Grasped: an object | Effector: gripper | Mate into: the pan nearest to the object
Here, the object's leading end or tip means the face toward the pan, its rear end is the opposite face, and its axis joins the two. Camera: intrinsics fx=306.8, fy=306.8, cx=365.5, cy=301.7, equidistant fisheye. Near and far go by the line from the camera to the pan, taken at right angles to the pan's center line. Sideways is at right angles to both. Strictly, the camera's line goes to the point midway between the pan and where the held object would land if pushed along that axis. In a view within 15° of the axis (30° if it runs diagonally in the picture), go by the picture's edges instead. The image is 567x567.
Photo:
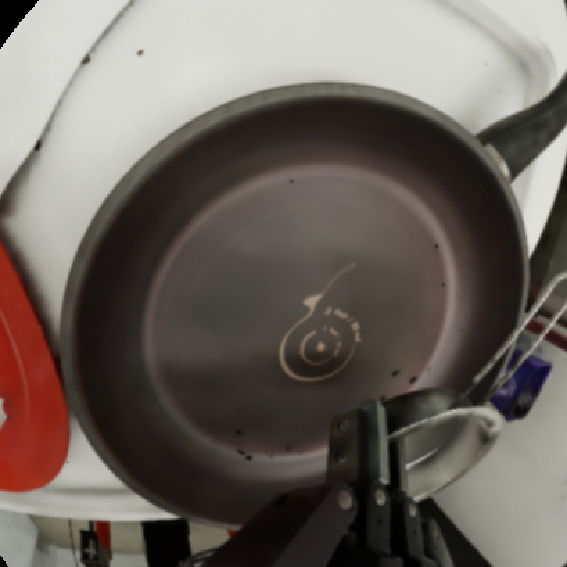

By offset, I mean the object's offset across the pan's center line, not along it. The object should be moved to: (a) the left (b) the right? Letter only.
a

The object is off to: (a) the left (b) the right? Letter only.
b

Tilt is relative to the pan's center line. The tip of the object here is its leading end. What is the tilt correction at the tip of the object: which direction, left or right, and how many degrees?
Left, 12°

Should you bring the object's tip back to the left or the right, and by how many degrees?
The left, 12°

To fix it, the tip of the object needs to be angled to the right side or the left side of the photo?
It needs to be angled to the left side.

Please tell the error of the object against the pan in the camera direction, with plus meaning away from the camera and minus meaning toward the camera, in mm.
+22 mm
